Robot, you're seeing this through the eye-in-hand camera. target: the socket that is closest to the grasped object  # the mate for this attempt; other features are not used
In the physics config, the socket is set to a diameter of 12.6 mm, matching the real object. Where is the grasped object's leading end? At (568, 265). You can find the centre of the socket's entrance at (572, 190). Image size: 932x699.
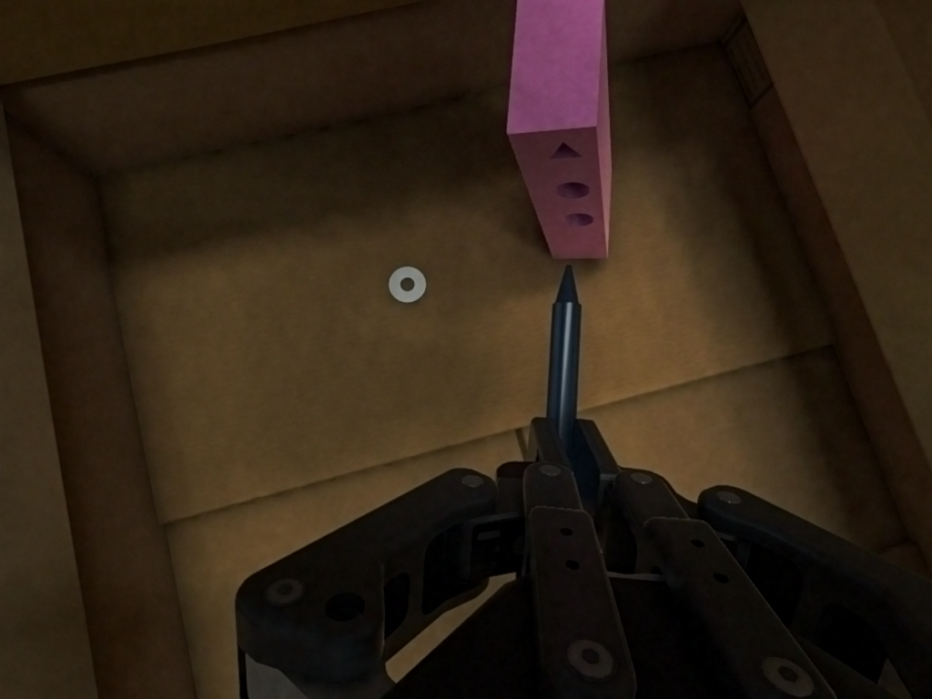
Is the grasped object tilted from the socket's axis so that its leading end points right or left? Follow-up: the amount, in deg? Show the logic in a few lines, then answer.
Leading end at (568, 265)
50 mm back along its center line: (561, 409)
If it were straight, that would be at (560, 409)
The difference has a component of 1.0 px right
At about 3.08 px/mm, that's 1.0 / 3.08 = 0.3 mm
Its tail end leans asin(0.3 / 50) = 0° that way
Answer: 0°

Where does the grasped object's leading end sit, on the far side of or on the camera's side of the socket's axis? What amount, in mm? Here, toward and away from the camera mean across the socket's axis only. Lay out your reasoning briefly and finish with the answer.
Leading end at (568, 265), socket at (572, 190)
Gap along the axis ≈ 29.9 mm
Pushed straight in, it lands at (573, 184)
Its miss has a component of 5.8 px towards the camera
Scale that way ≈ 1.33 px/mm
Offset = 5.8 / 1.33 = 4.4 mm
Answer: 4.4 mm to the camera's side

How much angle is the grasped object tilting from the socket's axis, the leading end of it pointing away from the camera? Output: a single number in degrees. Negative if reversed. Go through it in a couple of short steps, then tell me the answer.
If it were straight, the grasped object would be seen about 71° from end-on
It's seen about 70° from end-on
Its tail end leans 71 - 70 = 1° towards the camera, so its leading end points away from the camera
Answer: 1

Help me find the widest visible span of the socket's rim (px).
35

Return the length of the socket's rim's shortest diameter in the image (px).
16

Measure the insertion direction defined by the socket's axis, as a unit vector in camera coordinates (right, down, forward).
[0.09, -0.98, 0.16]

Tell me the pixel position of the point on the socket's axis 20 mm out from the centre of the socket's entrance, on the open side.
(569, 242)

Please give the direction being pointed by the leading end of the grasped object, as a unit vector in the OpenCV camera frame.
[0.08, -0.98, 0.17]

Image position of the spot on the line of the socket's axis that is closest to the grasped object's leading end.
(568, 269)
